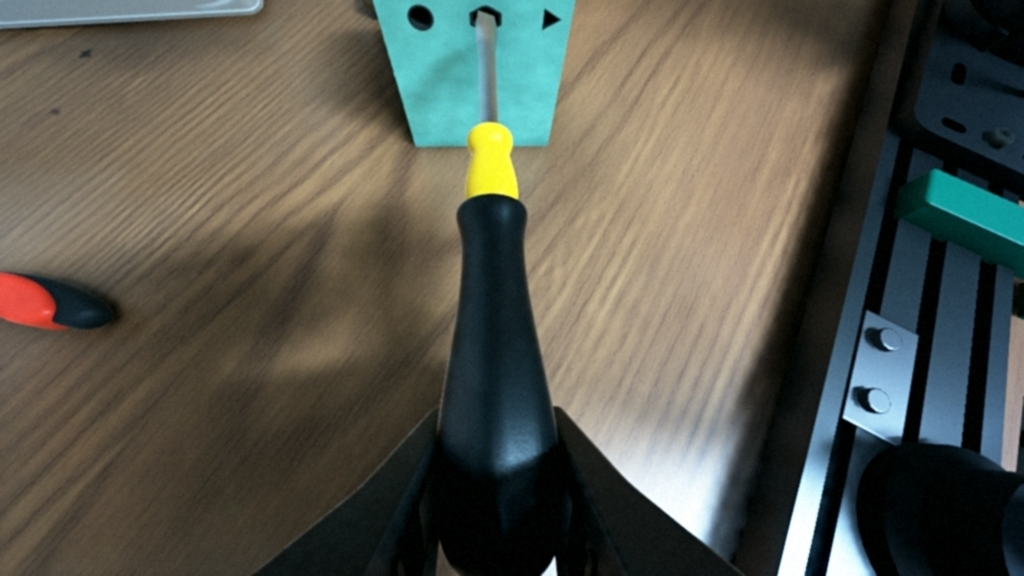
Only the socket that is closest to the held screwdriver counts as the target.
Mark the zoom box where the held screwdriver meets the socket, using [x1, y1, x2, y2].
[400, 0, 540, 140]
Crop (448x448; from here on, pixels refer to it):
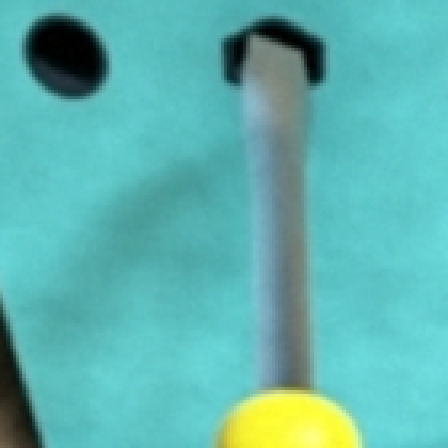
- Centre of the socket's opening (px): [274, 60]
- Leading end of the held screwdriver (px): [274, 46]
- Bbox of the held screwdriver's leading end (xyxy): [245, 30, 303, 62]
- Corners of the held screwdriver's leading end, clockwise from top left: [248, 30], [303, 50], [299, 62], [245, 42]
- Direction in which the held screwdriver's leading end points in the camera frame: [-0.04, -0.95, 0.30]
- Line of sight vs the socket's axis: 34.4 degrees
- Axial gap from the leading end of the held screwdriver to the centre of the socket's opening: 0.84 cm
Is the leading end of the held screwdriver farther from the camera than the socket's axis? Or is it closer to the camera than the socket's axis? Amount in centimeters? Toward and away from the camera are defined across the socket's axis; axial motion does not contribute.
Closer, 0.71 cm
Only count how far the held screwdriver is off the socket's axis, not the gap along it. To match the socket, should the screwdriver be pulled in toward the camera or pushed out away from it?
Pushed out
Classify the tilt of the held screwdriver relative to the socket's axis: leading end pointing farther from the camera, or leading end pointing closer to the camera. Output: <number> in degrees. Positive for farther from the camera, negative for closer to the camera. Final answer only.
-1.9
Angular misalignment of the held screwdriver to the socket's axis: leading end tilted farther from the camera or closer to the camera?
Closer
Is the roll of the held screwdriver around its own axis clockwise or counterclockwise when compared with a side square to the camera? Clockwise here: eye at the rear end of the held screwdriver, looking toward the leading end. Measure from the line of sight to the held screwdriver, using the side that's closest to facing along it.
Clockwise
